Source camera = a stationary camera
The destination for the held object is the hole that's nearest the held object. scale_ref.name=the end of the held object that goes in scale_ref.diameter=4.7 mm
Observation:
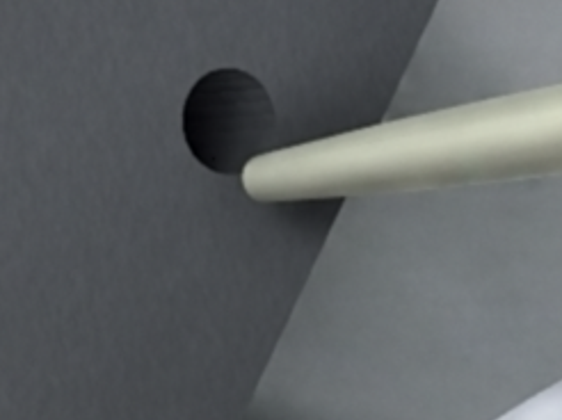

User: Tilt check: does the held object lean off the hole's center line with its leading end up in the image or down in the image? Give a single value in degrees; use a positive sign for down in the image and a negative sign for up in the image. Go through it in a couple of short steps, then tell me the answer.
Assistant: Leading end at (257, 180)
20 mm back along its center line: (457, 143)
If it were straight, that would be at (432, 169)
The difference has a component of 24.1 px up in the image
At about 17.48 px/mm, that's 24.1 / 17.48 = 1.4 mm
Its rear end leans asin(1.4 / 20) = 4° that way, so its leading end points down in the image
=> 4

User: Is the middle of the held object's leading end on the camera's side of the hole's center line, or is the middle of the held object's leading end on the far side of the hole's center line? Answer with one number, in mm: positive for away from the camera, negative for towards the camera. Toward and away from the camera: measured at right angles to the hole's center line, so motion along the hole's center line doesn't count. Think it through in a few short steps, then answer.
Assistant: Leading end at (257, 180), hole at (228, 121)
Gap along the axis ≈ 5.1 mm
Pushed straight in, it lands at (216, 182)
Its miss has a component of 17.3 px towards the camera
Scale that way ≈ 14.25 px/mm
Offset = 17.3 / 14.25 = 1.2 mm
=> -1.2

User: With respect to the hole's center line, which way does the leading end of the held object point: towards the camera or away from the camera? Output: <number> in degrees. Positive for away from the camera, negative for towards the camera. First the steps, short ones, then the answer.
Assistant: Leading end at (257, 180)
20 mm back along its center line: (457, 143)
If it were straight, that would be at (432, 169)
The difference has a component of 28.3 px away from the camera
At about 14.85 px/mm, that's 28.3 / 14.85 = 1.9 mm
Its rear end leans asin(1.9 / 20) = 5° that way, so its leading end points towards the camera
=> -5

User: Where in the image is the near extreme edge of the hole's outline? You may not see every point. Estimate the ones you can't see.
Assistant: (181, 124)

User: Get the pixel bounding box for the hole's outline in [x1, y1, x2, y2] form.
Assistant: [181, 67, 275, 174]

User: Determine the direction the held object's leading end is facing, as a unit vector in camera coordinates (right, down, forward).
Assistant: [-0.59, 0.13, 0.80]

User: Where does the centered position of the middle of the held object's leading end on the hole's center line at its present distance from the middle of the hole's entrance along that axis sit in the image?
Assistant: (270, 117)

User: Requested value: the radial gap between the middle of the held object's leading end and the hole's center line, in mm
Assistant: 3.9
